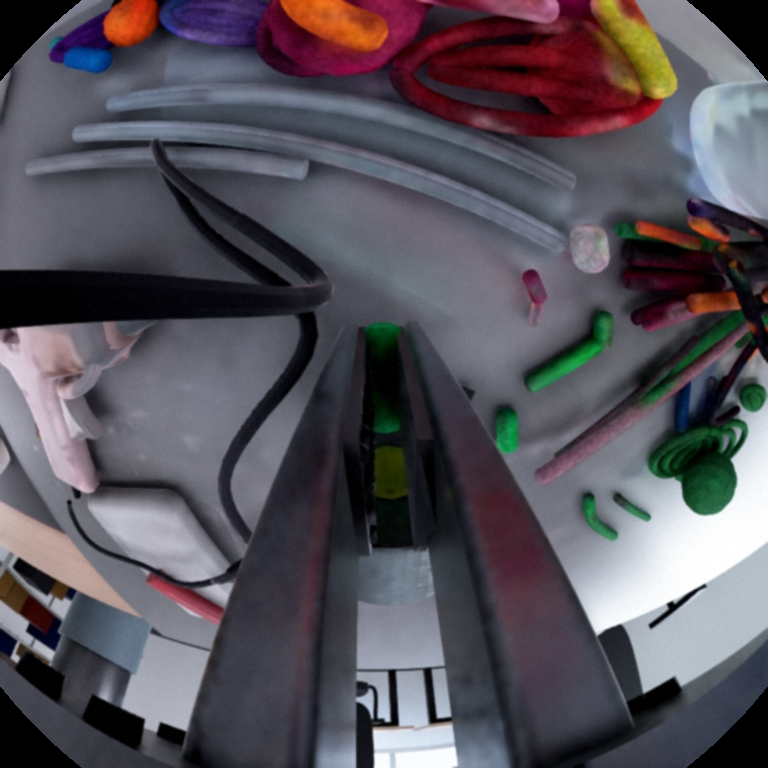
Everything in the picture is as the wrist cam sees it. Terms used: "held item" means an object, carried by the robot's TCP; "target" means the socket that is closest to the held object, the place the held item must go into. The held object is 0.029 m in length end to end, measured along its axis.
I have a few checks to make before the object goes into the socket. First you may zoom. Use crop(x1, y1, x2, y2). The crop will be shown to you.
crop(240, 280, 500, 540)
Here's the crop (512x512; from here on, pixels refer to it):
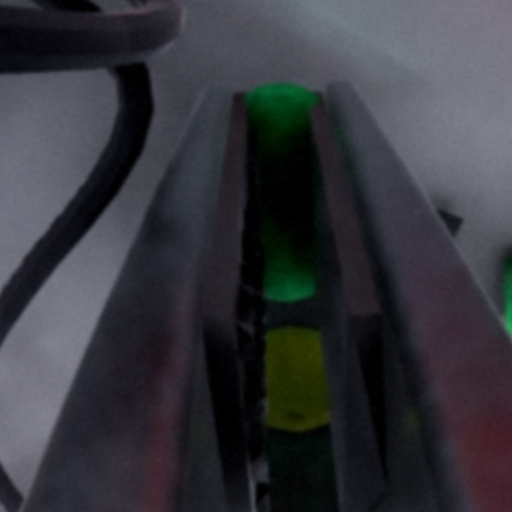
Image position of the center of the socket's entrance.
x=293, y=374
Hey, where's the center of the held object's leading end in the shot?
x=287, y=289
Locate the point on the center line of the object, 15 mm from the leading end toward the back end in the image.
x=283, y=191
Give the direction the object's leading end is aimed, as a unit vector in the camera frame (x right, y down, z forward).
[0.04, 0.91, 0.41]
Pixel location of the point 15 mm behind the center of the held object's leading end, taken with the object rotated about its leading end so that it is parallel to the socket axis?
x=286, y=194
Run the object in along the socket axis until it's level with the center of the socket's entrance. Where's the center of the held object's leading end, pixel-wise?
x=287, y=326
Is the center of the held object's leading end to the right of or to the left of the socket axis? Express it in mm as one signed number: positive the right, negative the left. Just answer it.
-0.7
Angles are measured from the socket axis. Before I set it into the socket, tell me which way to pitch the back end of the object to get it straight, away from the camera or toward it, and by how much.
Toward the camera by 4°
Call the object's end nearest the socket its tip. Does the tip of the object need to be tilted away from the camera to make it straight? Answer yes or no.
yes
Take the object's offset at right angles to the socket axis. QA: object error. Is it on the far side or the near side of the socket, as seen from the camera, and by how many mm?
Far side, 10.2 mm
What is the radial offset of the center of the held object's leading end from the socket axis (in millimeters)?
10.3 mm
